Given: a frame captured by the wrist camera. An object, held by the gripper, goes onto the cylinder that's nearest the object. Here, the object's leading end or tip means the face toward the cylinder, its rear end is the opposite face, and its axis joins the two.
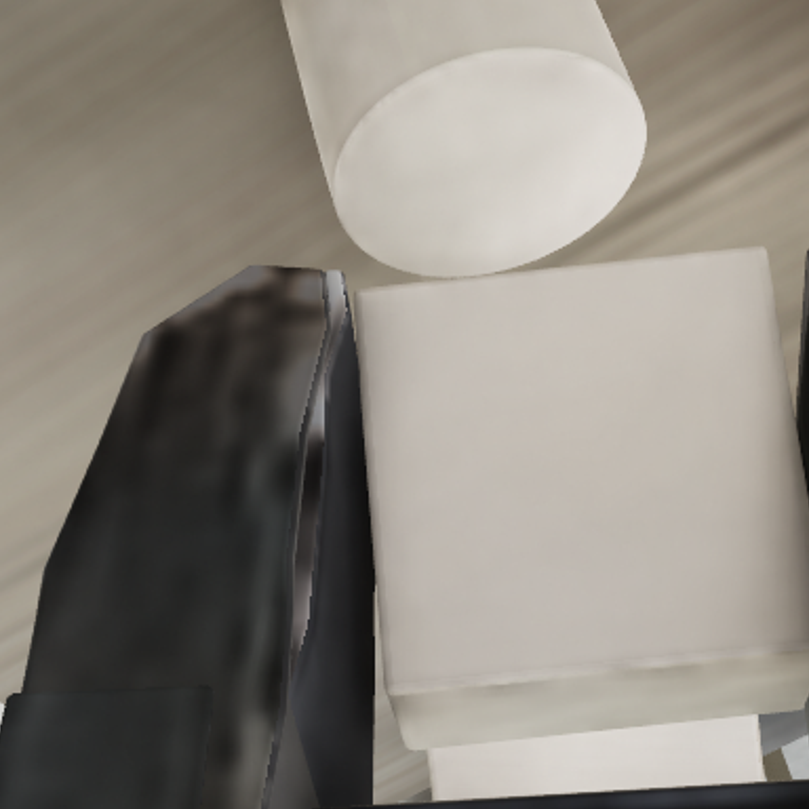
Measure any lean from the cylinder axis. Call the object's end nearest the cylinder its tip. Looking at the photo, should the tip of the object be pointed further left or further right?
It should be pointed further left.
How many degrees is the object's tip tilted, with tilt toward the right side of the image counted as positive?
11°
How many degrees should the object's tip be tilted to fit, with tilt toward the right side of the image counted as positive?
-11°
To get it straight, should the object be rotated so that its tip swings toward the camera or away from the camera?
Away from the camera
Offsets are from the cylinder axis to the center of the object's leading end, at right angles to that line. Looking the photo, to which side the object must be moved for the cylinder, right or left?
Right
